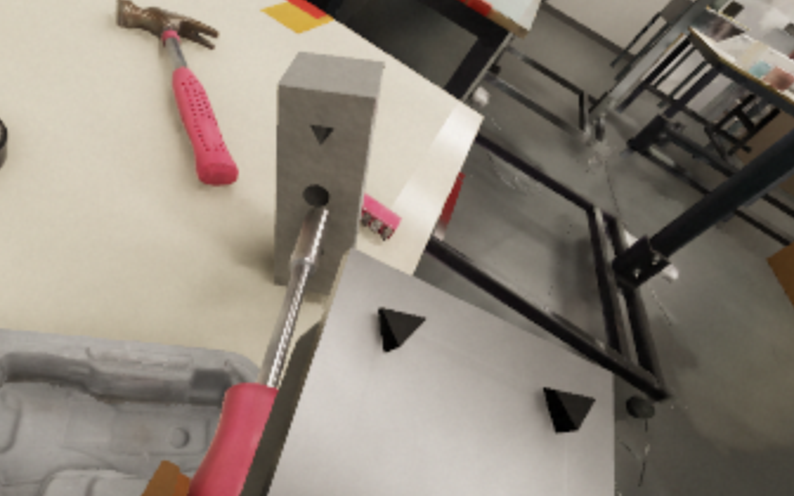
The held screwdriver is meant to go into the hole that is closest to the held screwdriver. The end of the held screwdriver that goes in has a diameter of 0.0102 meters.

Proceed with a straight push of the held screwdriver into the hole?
No. Tilt the held screwdriver's back end 3° further from the camera, pivoting on its leading end. Move the held screwdriver 3.6 mm to the left and 3.3 mm nearer to the camera. Then push it straight in.
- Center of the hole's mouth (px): [316, 196]
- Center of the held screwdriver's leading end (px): [318, 217]
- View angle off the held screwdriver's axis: 36°
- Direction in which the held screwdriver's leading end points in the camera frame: [0.21, -0.56, 0.81]
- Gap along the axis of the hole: 8.7 mm
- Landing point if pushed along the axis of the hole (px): [322, 205]
